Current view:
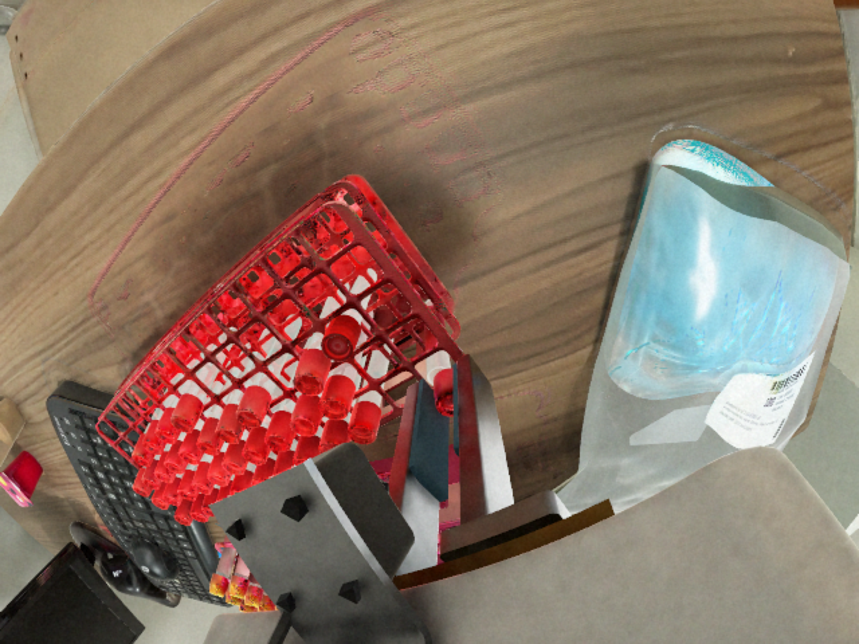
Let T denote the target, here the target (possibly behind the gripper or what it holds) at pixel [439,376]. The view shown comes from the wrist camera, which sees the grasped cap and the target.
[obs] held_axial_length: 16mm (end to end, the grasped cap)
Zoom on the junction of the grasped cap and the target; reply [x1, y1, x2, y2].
[370, 320, 510, 460]
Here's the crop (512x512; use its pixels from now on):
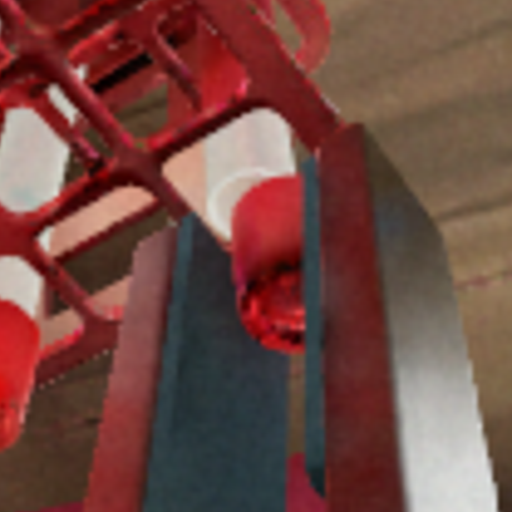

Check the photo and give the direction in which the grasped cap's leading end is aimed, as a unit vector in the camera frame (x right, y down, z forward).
[-0.03, -0.51, 0.86]

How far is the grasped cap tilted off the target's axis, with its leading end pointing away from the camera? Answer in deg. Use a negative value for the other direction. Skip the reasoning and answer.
-2

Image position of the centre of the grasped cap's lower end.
[290, 220]

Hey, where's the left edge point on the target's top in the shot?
[206, 212]

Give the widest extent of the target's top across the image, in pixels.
93 px

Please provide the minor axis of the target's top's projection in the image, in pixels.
74 px

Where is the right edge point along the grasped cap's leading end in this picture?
[350, 213]

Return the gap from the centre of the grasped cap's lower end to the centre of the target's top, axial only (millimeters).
2 mm

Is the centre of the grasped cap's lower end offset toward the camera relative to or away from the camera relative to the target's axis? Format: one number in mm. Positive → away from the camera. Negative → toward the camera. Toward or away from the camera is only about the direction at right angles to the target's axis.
1

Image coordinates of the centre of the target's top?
[253, 206]

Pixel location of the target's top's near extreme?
[248, 168]

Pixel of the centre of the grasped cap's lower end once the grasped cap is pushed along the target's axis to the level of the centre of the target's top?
[288, 208]

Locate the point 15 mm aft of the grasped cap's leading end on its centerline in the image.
[299, 303]

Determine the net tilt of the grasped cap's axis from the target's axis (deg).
2°
